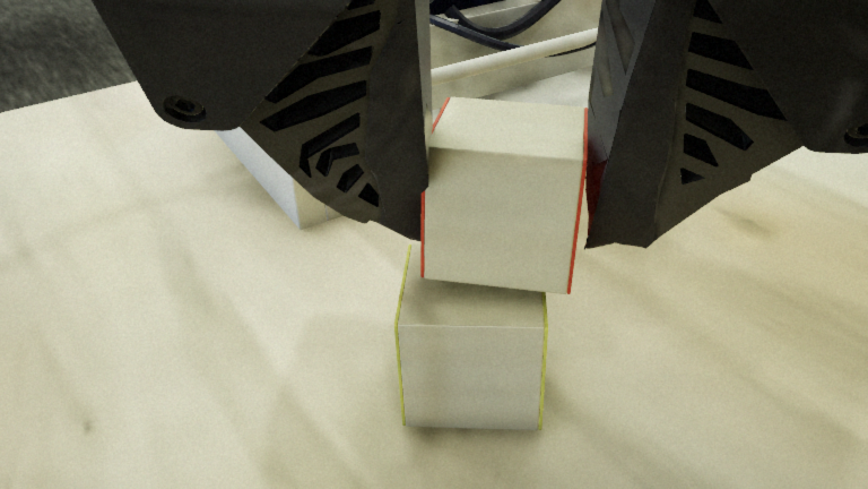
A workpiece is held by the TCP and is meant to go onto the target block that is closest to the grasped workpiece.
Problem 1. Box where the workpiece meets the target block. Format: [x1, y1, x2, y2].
[310, 60, 720, 470]
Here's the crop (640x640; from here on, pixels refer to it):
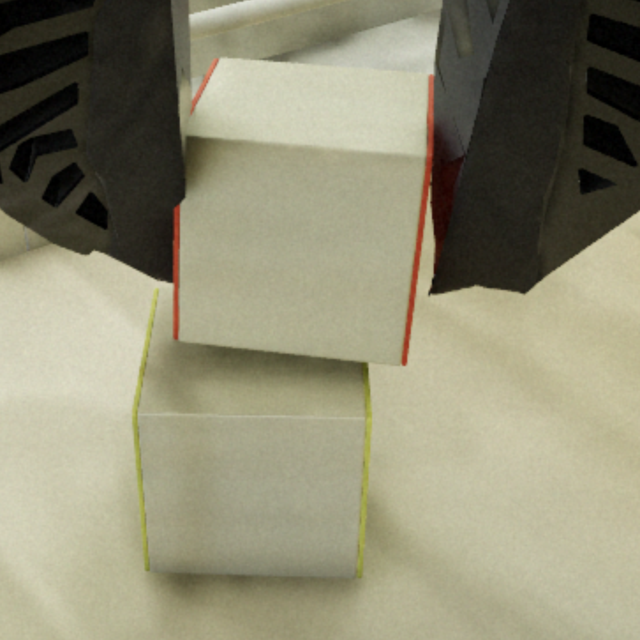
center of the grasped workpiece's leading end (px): (299, 299)
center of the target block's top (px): (254, 346)
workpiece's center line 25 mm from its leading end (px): (311, 130)
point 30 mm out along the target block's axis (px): (252, 145)
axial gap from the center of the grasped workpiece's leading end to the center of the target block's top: 2.6 mm
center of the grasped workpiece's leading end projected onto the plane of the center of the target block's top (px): (299, 314)
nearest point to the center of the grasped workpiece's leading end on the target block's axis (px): (254, 330)
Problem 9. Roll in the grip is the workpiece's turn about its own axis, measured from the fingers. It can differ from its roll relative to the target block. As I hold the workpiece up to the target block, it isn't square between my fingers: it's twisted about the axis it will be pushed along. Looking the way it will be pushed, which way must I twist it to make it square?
Counterclockwise
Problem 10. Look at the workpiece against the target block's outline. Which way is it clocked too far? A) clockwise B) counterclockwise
A
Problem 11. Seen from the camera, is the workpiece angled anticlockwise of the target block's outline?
No
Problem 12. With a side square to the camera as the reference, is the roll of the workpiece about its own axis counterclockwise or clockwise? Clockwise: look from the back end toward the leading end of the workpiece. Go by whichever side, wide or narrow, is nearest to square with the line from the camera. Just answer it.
clockwise
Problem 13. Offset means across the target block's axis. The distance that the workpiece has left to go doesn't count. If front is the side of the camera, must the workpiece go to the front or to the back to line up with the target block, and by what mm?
To the front, 7.5 mm.
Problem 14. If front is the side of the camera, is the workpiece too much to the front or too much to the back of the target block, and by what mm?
Too much to the back, 7.5 mm.
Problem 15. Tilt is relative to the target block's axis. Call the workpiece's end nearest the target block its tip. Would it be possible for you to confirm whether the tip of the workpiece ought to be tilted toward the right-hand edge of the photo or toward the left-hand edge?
It ought to be tilted toward the right-hand edge.
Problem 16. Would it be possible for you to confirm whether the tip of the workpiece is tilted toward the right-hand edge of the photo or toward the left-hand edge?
It is tilted toward the left-hand edge.
